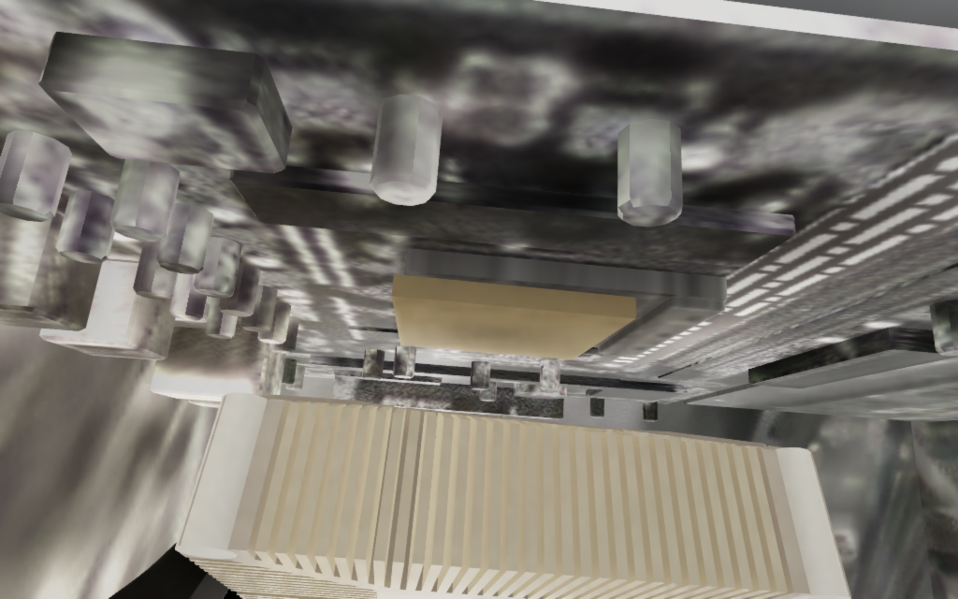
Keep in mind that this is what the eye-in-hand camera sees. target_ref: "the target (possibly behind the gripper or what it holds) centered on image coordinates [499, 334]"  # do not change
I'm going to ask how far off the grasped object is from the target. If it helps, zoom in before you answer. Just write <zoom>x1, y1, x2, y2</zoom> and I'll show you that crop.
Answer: <zoom>300, 129, 770, 599</zoom>
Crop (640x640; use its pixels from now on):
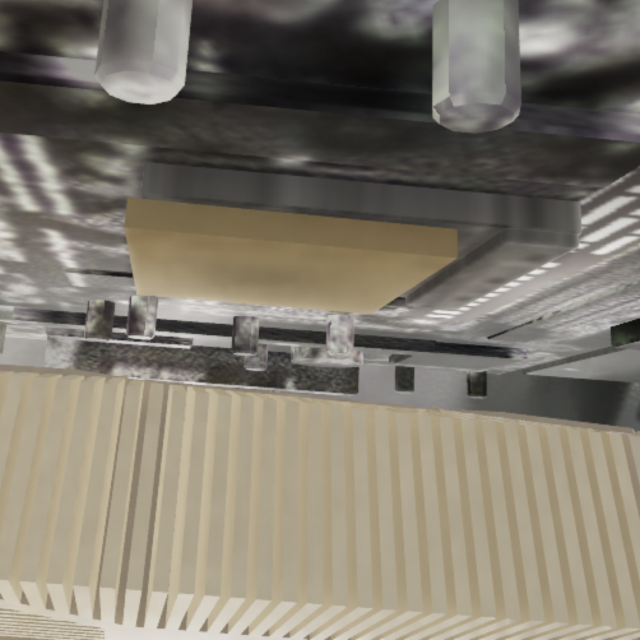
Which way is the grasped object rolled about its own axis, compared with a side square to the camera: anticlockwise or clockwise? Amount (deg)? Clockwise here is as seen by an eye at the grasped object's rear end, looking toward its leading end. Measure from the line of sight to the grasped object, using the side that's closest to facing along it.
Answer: Clockwise, 8°
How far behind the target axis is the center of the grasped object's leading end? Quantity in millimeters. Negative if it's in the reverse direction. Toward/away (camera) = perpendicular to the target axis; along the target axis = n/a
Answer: -0.8
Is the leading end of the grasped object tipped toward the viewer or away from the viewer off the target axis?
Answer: Away
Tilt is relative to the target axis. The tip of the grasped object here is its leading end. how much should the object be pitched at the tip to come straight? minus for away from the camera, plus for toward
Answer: +18°
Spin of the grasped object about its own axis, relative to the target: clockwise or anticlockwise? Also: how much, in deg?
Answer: Clockwise, 1°
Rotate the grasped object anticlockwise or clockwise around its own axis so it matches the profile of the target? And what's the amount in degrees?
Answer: Anticlockwise, 1°
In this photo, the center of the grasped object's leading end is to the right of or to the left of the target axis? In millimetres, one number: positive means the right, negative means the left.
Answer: -0.1
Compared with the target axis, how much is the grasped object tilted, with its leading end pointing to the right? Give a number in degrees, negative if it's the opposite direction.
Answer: -1
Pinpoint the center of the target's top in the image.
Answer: (271, 279)
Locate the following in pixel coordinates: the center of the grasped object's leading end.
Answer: (261, 436)
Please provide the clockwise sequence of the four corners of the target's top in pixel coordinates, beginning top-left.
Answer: (122, 226), (461, 257), (372, 315), (133, 295)
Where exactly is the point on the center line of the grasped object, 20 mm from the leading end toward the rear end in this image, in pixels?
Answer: (255, 599)
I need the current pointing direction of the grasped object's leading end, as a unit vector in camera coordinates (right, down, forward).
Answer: [0.05, -0.83, 0.56]
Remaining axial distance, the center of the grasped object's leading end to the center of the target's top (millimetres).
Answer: 21.5 mm
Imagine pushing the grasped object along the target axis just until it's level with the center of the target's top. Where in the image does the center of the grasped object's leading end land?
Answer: (270, 278)
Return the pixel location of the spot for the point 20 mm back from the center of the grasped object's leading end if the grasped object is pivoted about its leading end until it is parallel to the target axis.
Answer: (251, 599)
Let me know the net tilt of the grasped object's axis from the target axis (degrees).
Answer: 18°
